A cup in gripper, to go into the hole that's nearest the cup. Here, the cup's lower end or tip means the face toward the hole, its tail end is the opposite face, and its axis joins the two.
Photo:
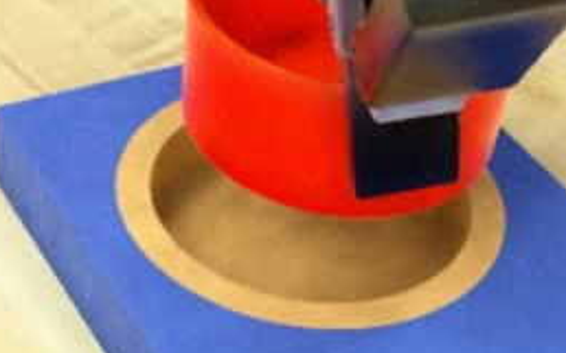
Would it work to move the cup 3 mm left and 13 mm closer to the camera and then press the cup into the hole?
Yes. It's already straight, so go ahead.

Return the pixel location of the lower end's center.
[336, 123]

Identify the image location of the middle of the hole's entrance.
[311, 191]

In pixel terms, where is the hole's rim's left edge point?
[152, 166]

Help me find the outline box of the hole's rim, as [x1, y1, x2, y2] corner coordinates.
[149, 96, 470, 302]

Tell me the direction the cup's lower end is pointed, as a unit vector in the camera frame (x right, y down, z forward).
[-0.10, 0.77, 0.63]

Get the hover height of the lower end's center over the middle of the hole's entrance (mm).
10

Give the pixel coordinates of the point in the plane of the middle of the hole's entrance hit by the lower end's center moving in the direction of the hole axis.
[330, 159]
